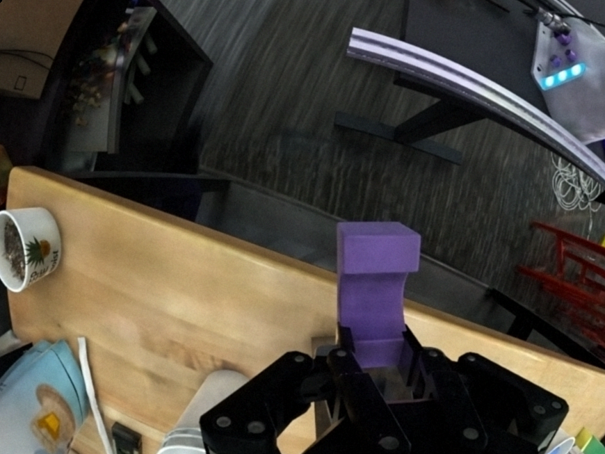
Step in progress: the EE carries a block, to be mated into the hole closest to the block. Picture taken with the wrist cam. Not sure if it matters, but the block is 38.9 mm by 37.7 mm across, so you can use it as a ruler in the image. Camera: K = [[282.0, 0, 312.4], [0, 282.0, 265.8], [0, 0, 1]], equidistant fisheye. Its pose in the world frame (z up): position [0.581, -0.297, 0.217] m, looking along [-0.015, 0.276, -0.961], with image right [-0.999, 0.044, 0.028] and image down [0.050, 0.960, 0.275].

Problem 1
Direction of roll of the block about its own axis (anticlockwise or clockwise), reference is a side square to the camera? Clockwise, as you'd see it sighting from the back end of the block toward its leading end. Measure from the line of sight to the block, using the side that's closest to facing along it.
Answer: Anticlockwise

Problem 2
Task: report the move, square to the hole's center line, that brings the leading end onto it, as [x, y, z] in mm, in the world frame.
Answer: [4.3, 0.0, 13.5]
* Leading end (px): (369, 348)
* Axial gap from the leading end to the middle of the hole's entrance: 30 mm
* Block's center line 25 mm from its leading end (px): (371, 313)

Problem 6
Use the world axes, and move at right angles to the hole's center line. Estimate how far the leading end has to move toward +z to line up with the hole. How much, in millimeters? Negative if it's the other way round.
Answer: +14
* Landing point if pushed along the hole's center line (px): (366, 385)

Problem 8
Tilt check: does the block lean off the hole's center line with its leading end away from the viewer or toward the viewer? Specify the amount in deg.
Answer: 2° away

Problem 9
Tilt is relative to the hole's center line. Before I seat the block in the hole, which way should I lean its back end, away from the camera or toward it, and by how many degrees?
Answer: Away from the camera, by 2 degrees.

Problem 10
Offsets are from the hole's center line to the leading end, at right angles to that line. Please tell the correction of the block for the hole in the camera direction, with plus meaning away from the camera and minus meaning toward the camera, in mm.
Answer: -14 mm

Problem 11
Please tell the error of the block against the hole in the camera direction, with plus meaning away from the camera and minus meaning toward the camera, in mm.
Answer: +14 mm

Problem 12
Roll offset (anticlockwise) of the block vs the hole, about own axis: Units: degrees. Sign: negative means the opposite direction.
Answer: -2

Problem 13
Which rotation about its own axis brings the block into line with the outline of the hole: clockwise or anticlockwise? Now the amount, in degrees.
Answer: 2° anticlockwise
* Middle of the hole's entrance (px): (363, 399)
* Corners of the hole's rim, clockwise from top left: (330, 382), (386, 377), (402, 417), (335, 425)
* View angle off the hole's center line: 47°
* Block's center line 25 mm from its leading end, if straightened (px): (370, 312)

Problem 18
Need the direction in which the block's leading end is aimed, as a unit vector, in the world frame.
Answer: [0.01, 1.00, -0.03]

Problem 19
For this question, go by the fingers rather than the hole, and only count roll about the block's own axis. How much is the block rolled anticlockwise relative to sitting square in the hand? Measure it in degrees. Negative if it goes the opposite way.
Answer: +2
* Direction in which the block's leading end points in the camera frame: [0.03, 0.95, 0.31]
